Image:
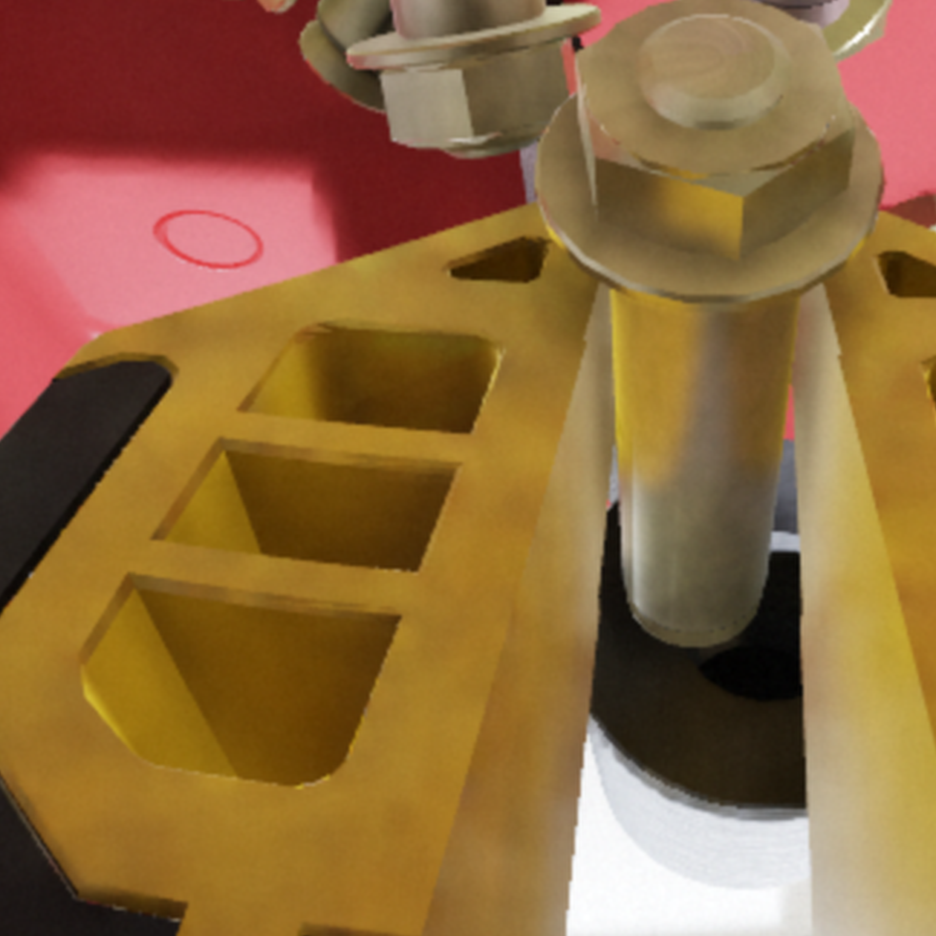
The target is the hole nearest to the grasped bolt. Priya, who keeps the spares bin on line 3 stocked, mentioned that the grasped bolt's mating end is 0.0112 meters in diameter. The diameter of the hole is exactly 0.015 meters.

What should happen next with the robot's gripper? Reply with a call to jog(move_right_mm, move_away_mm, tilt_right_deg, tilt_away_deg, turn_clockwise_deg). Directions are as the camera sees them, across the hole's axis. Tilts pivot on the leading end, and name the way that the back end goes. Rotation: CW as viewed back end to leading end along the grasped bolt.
jog(6.3, -1.3, 0, -8, 0)
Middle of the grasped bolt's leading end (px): [693, 591]
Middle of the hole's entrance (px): [770, 614]
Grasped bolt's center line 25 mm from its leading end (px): [700, 431]
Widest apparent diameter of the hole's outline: 188 px
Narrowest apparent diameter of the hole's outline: 169 px
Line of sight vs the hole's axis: 18°

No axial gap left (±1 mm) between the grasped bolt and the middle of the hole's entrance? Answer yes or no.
Yes
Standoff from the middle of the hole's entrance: 0.7 mm
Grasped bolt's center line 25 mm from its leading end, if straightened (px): [695, 473]
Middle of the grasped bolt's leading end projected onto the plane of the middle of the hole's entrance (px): [693, 594]
